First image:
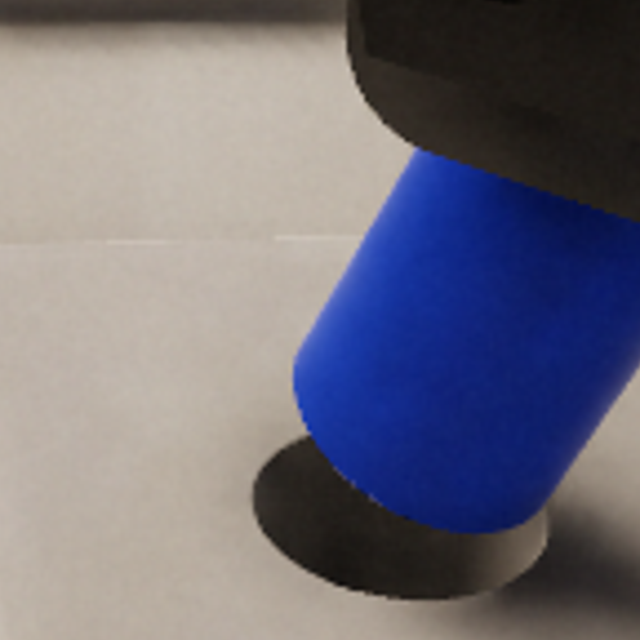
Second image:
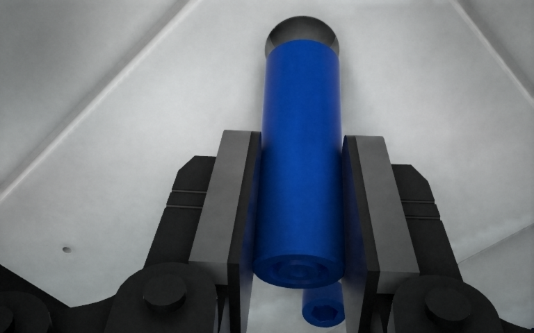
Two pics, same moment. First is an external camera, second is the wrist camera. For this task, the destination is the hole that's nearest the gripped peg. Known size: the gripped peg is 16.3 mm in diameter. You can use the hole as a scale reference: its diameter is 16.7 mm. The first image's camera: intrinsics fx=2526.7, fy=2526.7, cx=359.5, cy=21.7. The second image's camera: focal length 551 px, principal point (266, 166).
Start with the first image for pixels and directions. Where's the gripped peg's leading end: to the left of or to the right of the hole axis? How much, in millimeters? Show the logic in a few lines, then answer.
Leading end at (421, 424), hole at (400, 506)
Gap along the axis ≈ 5.7 mm
Pushed straight in, it lands at (410, 507)
Its miss has a component of 10.2 px to the right
Scale that way ≈ 17.48 px/mm
Offset = 10.2 / 17.48 = 0.6 mm
So: 0.6 mm right
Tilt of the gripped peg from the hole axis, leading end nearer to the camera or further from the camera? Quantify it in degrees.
9° further
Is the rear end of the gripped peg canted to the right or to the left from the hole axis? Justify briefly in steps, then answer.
Leading end at (421, 424)
10 mm back along its center line: (499, 302)
If it were straight, that would be at (442, 270)
The difference has a component of 60.4 px to the right
At about 18.38 px/mm, that's 60.4 / 18.38 = 3.3 mm
Its rear end leans asin(3.3 / 10) = 19° that way, so its leading end points to the left
So: Right
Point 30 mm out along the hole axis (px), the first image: (463, 32)
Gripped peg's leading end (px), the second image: (302, 65)
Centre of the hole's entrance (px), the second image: (301, 52)
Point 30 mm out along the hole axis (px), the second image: (299, 119)
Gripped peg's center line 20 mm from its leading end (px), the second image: (301, 138)
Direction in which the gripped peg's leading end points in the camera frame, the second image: [0.05, -0.83, 0.55]
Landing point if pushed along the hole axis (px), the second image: (302, 54)
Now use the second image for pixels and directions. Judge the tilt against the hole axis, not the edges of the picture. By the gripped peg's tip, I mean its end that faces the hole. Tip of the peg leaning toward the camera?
Yes
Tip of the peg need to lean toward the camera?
No
